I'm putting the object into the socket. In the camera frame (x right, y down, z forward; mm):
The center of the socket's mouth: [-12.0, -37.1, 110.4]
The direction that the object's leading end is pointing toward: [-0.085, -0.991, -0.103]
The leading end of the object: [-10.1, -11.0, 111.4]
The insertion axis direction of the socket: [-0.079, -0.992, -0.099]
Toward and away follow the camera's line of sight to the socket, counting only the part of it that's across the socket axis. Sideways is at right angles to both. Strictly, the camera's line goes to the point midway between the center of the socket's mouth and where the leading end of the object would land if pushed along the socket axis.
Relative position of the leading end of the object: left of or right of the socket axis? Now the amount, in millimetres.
0 mm
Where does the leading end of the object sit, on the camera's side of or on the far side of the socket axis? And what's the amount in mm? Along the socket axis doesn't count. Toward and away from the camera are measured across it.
camera's side, 2 mm
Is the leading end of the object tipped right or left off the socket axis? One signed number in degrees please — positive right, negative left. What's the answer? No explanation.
0
